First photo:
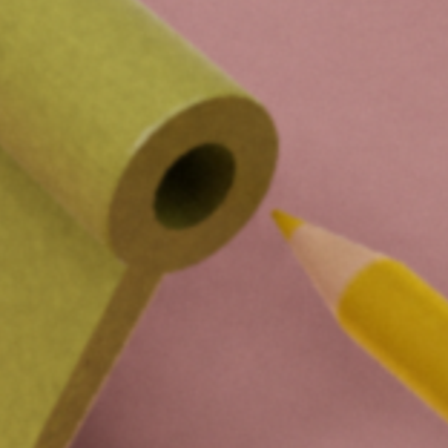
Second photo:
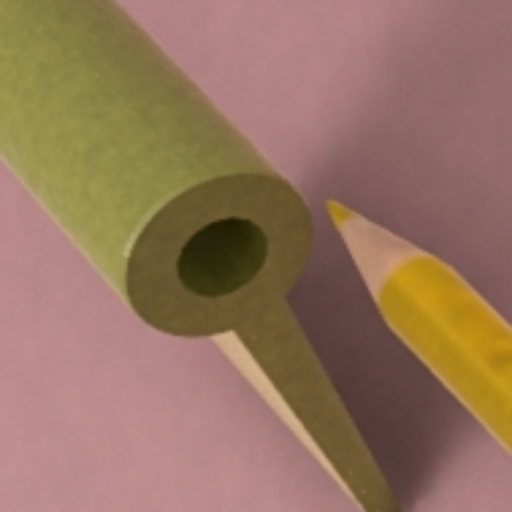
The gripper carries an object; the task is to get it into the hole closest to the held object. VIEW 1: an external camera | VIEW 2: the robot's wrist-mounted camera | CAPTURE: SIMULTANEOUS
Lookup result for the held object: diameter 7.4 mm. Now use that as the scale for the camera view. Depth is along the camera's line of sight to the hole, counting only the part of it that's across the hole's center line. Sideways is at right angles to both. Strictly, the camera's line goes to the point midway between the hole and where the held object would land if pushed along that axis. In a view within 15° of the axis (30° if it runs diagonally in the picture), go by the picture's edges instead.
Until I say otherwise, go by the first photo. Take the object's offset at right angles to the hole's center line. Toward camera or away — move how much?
10 mm toward the camera.
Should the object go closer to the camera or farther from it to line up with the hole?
Closer
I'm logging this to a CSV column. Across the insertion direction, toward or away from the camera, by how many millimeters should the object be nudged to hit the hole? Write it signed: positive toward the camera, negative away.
10
